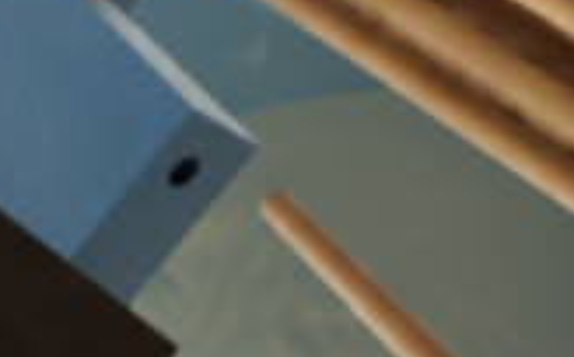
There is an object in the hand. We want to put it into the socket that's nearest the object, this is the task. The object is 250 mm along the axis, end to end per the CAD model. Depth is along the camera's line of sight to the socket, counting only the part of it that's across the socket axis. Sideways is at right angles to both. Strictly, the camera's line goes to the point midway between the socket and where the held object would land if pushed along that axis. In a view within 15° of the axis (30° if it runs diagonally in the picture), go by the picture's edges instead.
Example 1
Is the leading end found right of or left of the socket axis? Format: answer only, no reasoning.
Right

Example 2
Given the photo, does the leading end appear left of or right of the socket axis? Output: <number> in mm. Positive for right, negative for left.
+7

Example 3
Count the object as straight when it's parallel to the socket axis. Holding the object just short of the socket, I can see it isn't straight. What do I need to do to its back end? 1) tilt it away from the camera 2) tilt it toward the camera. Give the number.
2

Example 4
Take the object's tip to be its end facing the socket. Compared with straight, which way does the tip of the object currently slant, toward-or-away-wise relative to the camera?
Toward the camera

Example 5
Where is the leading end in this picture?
(269, 199)

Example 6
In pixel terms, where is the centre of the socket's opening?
(184, 171)

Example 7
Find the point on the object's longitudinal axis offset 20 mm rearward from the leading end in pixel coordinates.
(354, 284)

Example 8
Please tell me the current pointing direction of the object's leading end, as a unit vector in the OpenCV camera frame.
[-0.64, -0.57, 0.51]

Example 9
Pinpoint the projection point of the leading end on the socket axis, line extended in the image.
(233, 224)

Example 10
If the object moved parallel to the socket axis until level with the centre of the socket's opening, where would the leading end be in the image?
(219, 149)

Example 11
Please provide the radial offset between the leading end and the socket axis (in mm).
8
